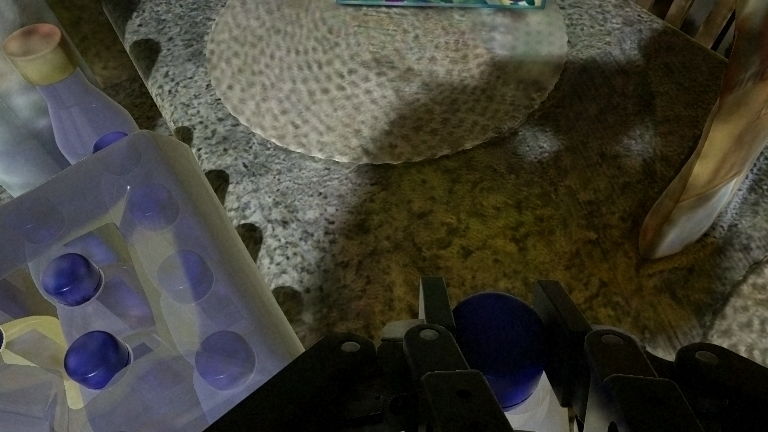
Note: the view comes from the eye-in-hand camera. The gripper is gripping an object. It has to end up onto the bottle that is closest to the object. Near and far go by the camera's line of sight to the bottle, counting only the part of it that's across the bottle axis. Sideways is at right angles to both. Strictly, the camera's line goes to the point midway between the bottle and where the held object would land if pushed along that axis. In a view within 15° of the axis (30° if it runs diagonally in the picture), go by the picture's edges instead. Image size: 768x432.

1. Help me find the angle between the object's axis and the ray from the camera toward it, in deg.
27

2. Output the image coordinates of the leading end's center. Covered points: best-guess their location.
(488, 363)

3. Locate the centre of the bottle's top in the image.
(509, 371)

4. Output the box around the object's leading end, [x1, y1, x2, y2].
[438, 320, 538, 413]

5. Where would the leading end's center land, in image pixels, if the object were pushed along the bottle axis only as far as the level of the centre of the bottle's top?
(486, 369)

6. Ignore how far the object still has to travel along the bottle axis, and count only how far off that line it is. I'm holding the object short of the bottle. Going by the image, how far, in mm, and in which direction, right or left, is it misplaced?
7 mm, left

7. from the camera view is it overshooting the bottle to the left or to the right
to the left

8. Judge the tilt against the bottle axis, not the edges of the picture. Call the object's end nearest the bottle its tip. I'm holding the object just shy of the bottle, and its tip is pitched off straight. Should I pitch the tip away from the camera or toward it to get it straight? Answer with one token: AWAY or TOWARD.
AWAY

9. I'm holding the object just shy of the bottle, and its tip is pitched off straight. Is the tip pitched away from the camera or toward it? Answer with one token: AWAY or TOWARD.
TOWARD

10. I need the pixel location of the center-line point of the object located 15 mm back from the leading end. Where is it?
(495, 340)

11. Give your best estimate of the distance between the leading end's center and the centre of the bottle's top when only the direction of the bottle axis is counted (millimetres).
5

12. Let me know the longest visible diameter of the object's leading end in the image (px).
103

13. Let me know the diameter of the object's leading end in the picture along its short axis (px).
89

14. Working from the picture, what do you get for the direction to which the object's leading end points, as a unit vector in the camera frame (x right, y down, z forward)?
[0.01, 0.67, 0.75]

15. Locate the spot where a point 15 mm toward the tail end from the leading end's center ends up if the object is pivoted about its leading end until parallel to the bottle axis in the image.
(494, 346)

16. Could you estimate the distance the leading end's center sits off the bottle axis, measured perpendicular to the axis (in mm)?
7
